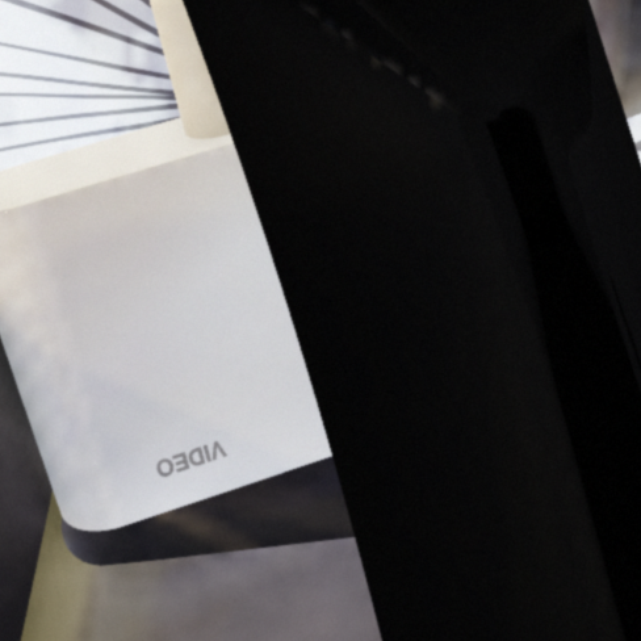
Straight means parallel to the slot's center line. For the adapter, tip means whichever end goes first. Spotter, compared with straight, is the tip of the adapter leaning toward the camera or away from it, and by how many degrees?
Toward the camera, 22°

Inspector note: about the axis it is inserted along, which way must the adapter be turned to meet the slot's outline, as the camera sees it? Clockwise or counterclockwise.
clockwise

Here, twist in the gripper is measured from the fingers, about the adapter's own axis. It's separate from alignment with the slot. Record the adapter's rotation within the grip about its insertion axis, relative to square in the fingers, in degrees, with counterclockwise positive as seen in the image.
+23°

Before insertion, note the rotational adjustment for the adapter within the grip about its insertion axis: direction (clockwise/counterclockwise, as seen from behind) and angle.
Clockwise, 23°

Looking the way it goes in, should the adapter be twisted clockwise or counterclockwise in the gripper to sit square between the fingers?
It should be twisted clockwise in the gripper.

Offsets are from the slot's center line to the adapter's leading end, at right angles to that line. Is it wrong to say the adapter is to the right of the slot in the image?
No

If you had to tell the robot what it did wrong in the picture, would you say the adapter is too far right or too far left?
I'd say it's too far right.
